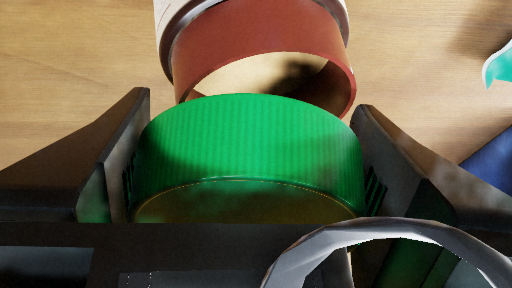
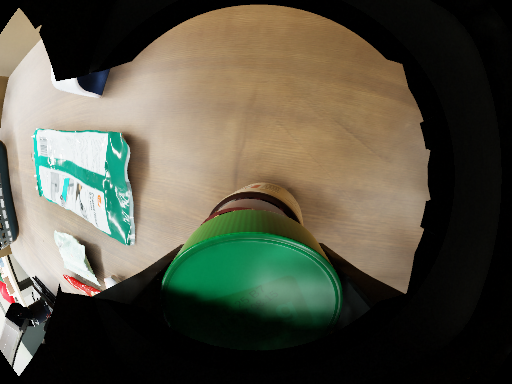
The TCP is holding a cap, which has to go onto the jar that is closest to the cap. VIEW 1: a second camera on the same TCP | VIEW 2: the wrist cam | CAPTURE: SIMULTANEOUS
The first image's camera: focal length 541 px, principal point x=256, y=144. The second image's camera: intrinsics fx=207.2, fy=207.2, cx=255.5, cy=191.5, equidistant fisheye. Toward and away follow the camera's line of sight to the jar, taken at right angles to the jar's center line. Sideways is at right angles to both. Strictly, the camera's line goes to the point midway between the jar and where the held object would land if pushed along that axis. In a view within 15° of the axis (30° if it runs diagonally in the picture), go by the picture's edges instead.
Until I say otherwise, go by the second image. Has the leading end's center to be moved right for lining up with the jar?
No
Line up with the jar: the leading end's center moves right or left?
Left
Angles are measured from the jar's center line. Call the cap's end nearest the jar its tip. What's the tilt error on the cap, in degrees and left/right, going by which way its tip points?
10° left
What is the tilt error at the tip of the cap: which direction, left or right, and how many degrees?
Left, 10°
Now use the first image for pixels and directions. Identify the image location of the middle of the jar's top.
x=267, y=108
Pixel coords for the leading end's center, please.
x=249, y=160
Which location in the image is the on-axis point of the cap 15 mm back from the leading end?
x=247, y=205
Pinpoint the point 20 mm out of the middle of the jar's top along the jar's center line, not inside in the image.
x=278, y=161
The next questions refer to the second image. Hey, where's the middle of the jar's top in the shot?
x=242, y=260
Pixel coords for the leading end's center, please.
x=251, y=281
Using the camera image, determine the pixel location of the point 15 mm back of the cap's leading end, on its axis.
x=251, y=302
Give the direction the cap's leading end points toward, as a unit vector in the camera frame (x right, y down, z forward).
[0.00, -0.18, 0.98]
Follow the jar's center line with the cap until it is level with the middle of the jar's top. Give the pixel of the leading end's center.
x=259, y=262
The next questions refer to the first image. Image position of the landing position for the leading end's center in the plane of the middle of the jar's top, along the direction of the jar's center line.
x=240, y=110
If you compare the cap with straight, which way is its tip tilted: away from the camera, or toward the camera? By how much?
Away from the camera, 3 degrees
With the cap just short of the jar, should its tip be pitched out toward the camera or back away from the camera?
Out toward the camera
